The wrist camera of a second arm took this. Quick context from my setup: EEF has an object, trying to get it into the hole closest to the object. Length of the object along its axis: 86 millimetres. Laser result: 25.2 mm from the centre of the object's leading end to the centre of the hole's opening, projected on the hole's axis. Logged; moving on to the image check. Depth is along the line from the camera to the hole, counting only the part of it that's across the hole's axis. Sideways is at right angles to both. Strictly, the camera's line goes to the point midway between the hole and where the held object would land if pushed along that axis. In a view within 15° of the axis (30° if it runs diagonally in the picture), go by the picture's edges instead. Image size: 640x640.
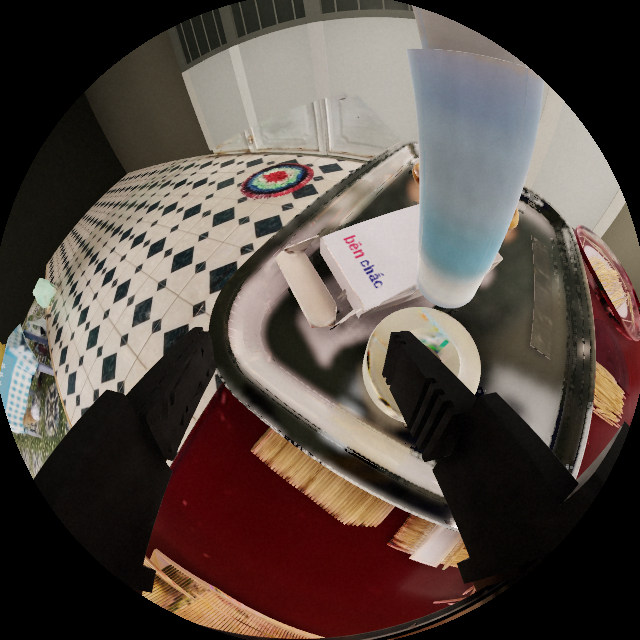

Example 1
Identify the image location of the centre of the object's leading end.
x=447, y=279
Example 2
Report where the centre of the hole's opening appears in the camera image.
x=428, y=360
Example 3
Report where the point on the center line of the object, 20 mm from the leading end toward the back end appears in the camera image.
x=459, y=236
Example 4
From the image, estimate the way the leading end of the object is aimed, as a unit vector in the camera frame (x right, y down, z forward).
[0.30, 0.40, 0.87]
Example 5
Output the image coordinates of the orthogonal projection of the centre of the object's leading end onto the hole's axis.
x=457, y=333
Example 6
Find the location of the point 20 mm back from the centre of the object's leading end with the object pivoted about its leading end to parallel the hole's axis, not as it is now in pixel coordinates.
x=470, y=233
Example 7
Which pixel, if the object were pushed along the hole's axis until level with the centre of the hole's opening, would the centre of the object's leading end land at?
x=425, y=315
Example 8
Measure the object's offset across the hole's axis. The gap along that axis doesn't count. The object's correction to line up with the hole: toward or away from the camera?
Toward
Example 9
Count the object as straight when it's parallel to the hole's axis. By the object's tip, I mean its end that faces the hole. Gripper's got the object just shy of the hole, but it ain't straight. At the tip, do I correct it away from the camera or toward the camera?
Toward
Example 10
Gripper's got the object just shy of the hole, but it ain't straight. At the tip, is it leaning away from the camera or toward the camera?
Away
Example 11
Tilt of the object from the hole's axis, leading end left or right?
Right
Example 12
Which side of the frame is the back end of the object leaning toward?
Left
